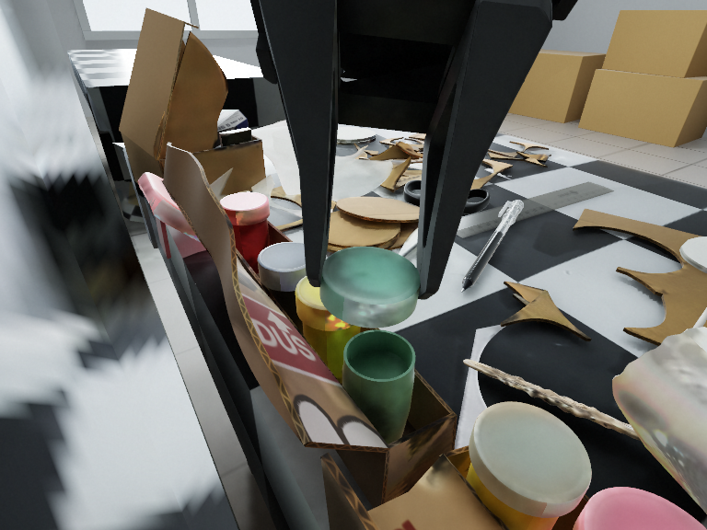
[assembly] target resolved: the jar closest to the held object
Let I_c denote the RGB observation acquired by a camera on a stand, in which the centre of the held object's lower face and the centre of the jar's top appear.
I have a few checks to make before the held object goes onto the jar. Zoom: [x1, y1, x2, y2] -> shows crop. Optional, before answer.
[290, 230, 470, 410]
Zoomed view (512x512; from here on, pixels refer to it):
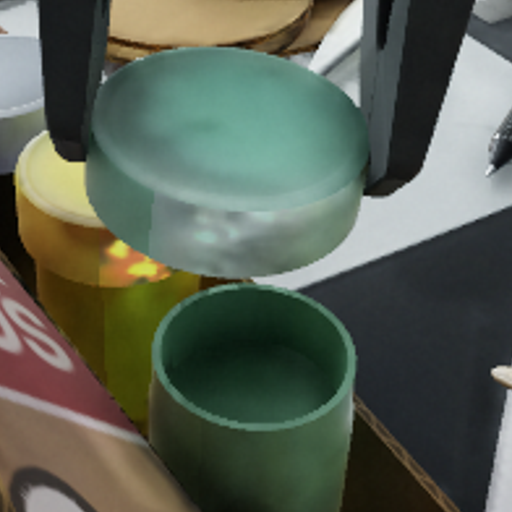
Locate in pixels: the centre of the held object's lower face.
[221, 184]
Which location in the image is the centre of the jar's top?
[253, 351]
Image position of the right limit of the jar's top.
[356, 358]
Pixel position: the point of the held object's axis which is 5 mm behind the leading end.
[226, 148]
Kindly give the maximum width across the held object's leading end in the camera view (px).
277 px
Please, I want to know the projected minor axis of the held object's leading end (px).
171 px
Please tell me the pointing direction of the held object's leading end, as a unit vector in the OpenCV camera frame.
[-0.09, 0.82, 0.56]
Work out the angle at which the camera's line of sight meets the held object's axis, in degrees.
51.9 deg
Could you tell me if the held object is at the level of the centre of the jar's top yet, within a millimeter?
no
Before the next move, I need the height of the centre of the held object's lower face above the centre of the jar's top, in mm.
26 mm
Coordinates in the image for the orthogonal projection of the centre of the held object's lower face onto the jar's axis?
[265, 182]
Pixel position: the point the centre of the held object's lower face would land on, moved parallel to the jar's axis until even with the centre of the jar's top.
[214, 353]
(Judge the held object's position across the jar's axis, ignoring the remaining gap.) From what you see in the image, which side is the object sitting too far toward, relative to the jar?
The left
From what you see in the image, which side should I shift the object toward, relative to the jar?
The right
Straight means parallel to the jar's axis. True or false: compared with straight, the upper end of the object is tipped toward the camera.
True
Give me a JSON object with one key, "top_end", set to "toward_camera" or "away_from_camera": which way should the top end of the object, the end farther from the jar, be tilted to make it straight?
{"top_end": "away_from_camera"}
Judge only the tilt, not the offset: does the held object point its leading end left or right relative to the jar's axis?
left
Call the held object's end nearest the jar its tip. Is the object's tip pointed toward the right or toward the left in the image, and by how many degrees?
Toward the left, 4.4°
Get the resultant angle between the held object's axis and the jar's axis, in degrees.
4.7 deg
